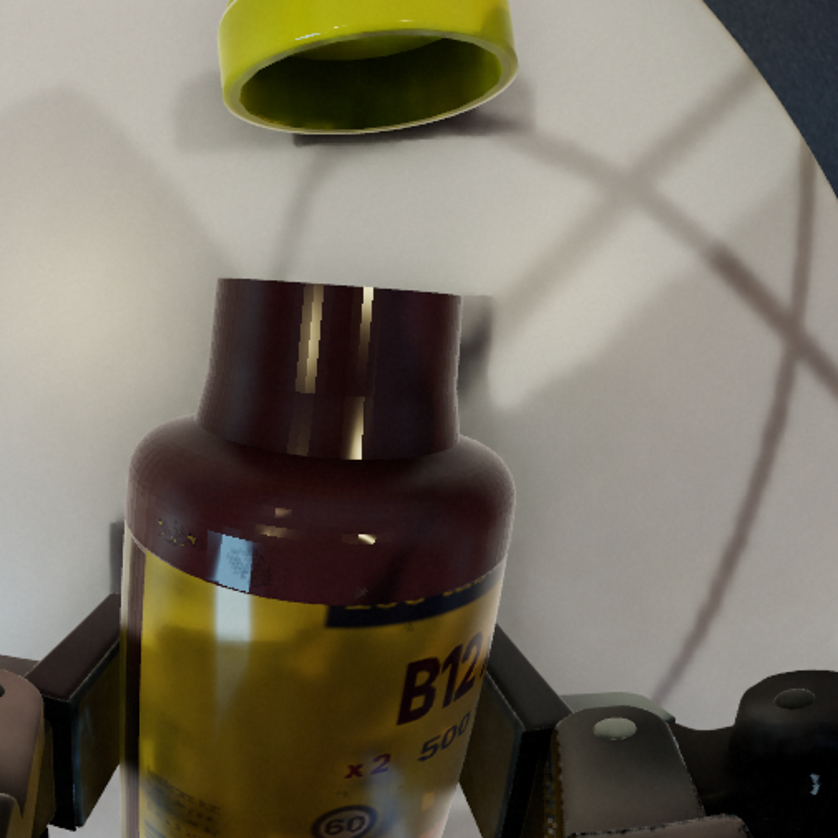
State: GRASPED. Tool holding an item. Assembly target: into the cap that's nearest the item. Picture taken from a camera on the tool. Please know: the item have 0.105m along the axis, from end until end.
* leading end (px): (339, 290)
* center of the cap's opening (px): (372, 92)
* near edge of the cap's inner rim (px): (372, 37)
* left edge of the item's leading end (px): (219, 280)
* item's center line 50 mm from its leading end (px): (304, 643)
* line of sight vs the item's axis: 88 deg
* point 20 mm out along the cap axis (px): (388, 241)
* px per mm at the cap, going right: 7.5
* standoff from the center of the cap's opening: 25.6 mm
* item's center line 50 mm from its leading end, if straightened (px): (364, 641)
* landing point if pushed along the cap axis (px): (322, 100)
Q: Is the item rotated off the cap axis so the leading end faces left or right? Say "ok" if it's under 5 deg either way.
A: right
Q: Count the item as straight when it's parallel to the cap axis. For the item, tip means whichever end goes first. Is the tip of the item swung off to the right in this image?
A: Yes.
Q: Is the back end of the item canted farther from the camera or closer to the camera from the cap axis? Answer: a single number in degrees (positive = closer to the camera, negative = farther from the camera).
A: 1
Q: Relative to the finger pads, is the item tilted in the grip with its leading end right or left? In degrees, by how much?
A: right, 1 deg
